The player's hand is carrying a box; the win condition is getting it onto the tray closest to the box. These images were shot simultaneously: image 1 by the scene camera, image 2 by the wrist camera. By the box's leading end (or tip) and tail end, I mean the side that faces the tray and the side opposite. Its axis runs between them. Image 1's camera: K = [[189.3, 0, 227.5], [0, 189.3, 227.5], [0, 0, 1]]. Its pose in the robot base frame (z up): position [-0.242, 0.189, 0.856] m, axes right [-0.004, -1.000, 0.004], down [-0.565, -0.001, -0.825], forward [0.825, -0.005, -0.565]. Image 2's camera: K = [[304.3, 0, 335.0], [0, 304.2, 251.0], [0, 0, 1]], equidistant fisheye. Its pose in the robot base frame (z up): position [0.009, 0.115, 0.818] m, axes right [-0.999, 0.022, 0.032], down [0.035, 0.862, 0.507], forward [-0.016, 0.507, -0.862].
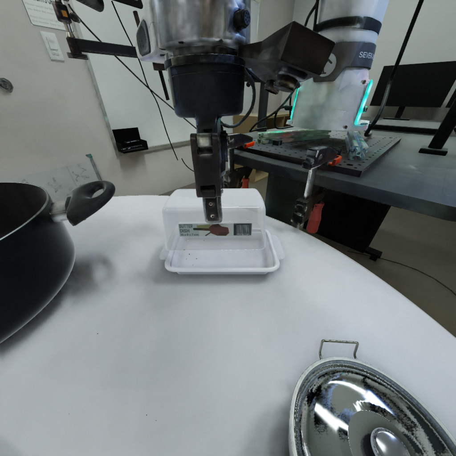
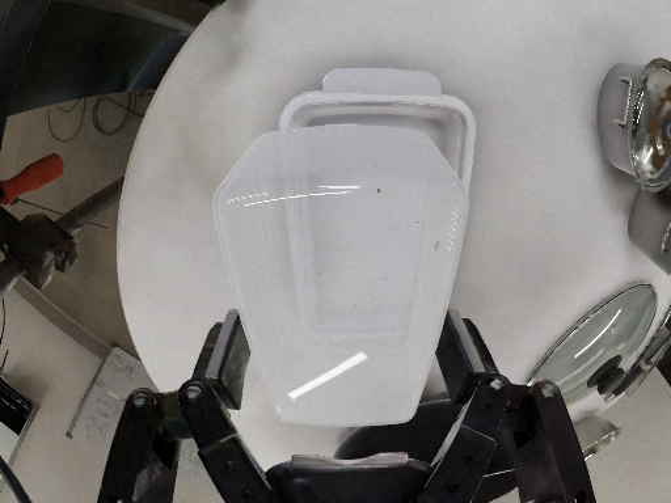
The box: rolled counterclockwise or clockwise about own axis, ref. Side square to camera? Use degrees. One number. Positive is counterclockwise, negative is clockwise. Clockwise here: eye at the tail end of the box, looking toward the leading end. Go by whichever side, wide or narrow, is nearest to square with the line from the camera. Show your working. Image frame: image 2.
Across its leading end, its midline runs from (266, 263) to (422, 262)
Square to the camera, that would run from (266, 262) to (421, 264)
So it's rolled about 2° counterclockwise
Answer: +2
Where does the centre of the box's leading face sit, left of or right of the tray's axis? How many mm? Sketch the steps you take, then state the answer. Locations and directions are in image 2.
Leading end at (344, 263), tray at (379, 239)
Gap along the axis ≈ 7.5 mm
Pushed straight on, it lands at (343, 256)
Its miss has a component of 38.6 px left
Scale that way ≈ 1.78 px/mm
Offset = 38.6 / 1.78 = 21.7 mm
Answer: Left, 21.7 mm
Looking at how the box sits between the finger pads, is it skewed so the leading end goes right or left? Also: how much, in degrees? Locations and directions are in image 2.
Right, 2°
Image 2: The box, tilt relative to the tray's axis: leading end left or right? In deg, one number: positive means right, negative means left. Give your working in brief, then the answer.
Leading end at (344, 263)
50 mm back along its center line: (342, 329)
If it were straight, that would be at (350, 328)
The difference has a component of 7.9 px left
At about 2.41 px/mm, that's 7.9 / 2.41 = 3.3 mm
Its tail end leans asin(3.3 / 50) = 4° that way, so its leading end points right
Answer: +4
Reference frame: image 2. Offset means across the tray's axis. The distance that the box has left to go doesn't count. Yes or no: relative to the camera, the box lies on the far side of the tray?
Yes
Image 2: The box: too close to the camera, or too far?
Too far
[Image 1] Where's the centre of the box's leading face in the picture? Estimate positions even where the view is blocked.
(216, 234)
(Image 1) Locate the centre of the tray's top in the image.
(222, 245)
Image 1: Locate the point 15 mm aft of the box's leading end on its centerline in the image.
(216, 225)
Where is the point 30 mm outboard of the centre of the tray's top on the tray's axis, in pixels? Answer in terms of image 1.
(222, 229)
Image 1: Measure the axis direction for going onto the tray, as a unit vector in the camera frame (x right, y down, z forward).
[0.00, 0.83, 0.56]
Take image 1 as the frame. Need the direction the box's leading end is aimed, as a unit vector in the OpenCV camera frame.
[0.01, 0.86, 0.51]
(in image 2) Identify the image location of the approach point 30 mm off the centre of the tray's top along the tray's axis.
(389, 269)
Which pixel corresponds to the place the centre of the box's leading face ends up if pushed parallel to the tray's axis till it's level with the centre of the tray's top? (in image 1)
(216, 237)
